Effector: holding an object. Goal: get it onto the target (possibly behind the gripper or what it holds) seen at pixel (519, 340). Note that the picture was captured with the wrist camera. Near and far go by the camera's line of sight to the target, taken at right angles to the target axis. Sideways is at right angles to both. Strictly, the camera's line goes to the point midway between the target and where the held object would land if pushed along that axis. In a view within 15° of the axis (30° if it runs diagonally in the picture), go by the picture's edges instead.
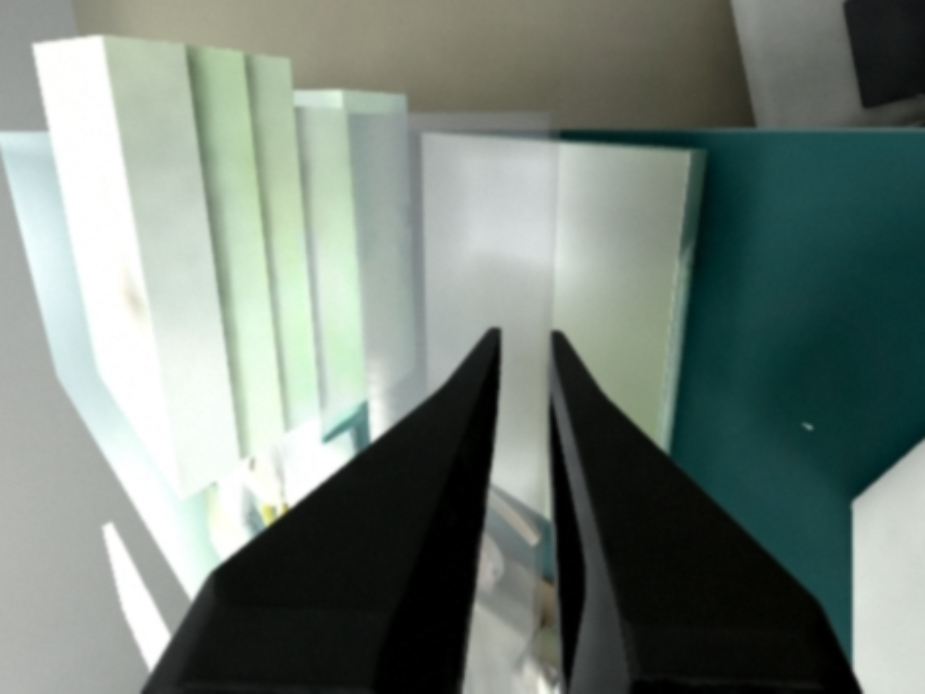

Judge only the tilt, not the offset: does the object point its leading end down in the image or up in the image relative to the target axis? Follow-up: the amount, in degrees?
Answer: 13° down

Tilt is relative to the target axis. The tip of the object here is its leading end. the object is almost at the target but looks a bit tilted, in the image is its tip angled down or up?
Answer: its tip is angled down.

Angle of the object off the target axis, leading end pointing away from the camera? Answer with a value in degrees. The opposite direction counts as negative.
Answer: -15

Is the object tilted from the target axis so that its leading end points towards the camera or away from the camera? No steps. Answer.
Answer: Towards

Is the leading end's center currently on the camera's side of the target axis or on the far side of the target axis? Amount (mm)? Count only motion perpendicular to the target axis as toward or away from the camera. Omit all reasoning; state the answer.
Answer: 14.7 mm to the camera's side

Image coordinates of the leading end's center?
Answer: [421, 398]

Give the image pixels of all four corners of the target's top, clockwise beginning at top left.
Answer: [416, 131], [695, 150], [641, 587], [423, 443]

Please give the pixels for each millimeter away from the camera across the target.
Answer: 1.2

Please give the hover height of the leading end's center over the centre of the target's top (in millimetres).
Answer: 82.6

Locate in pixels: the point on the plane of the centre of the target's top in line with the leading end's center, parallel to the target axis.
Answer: [533, 328]
